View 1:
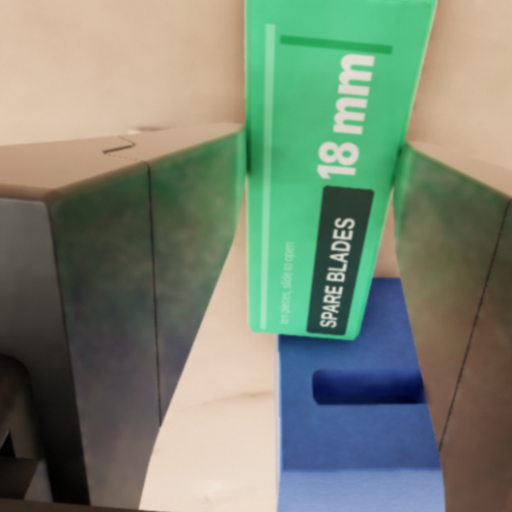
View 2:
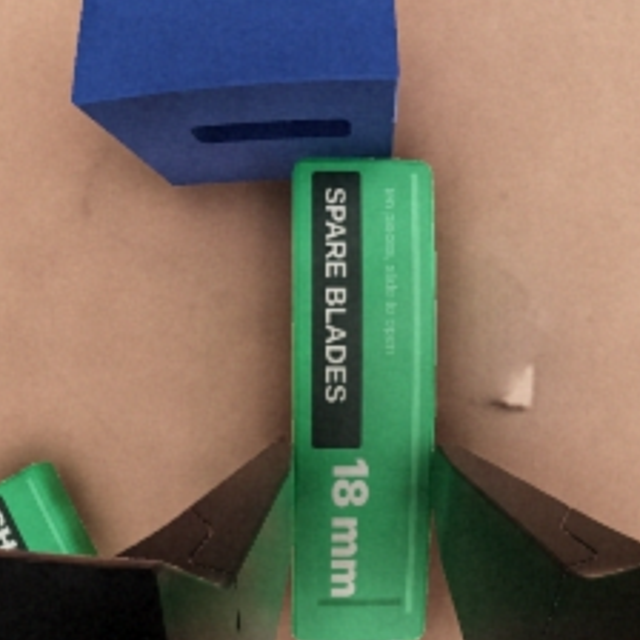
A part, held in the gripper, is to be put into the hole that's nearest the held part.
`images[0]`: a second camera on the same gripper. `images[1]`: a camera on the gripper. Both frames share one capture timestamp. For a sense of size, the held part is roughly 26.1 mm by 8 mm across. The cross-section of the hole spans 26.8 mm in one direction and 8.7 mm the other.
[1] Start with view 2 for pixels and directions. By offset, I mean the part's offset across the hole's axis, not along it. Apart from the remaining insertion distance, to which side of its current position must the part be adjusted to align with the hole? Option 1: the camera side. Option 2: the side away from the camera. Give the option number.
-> 1
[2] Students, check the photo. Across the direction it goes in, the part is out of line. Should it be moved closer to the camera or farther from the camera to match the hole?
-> Closer
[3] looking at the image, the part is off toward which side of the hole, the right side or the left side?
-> the right side
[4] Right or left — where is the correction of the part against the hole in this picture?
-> Left
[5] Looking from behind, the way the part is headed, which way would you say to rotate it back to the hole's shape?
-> Counterclockwise.
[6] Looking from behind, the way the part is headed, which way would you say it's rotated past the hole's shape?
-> Clockwise.
